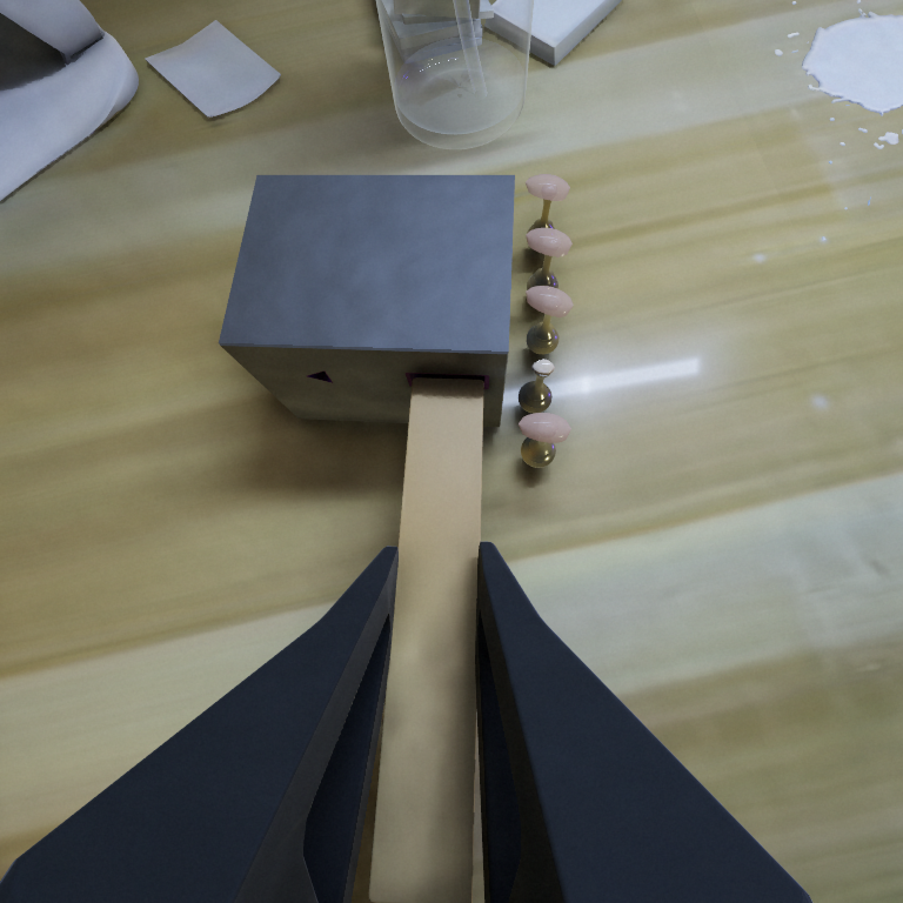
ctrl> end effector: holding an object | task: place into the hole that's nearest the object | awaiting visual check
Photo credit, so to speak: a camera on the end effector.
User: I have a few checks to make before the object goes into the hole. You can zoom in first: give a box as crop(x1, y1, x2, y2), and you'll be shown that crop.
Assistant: crop(280, 330, 590, 640)
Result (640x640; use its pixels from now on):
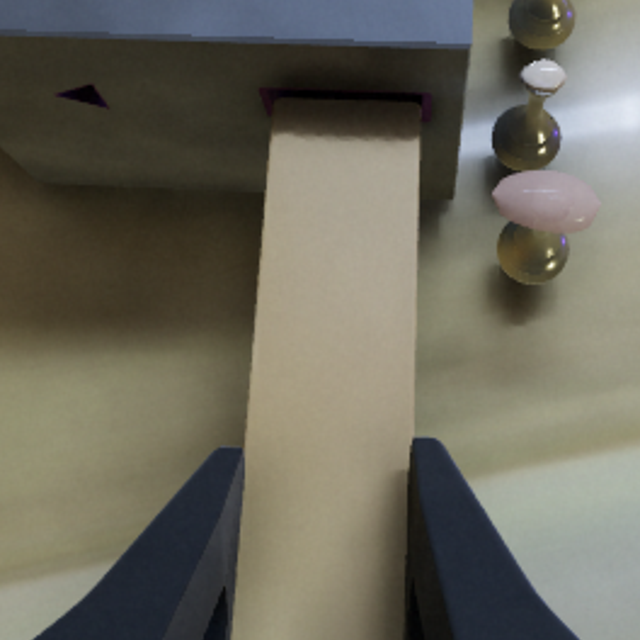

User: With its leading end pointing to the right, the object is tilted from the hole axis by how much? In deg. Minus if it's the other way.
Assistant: -1

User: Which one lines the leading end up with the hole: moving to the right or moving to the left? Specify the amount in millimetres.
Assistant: 0.2 mm left

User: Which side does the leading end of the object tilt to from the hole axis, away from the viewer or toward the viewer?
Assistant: away

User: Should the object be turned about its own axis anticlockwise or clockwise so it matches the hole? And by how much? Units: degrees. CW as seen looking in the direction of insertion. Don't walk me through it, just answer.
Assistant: 2° anticlockwise

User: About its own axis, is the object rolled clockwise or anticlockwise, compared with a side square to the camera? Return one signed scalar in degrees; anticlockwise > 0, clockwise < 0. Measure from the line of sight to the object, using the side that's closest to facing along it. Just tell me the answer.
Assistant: 3

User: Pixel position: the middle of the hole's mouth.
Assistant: (346, 105)

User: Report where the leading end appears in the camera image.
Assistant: (347, 112)

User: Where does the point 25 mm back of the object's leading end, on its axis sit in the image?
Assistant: (338, 287)

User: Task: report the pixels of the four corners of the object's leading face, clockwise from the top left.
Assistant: (272, 95), (421, 100), (418, 127), (278, 123)

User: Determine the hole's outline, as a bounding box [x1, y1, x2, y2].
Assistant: [266, 88, 422, 121]

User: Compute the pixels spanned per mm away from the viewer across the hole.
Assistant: 3.1

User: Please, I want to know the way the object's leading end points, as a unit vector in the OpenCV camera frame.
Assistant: [0.04, -0.93, 0.36]

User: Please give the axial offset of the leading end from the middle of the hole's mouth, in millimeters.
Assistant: 1.1

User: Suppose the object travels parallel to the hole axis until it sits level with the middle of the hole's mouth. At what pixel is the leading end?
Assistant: (348, 104)

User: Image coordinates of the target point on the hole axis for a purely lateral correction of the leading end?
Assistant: (346, 112)
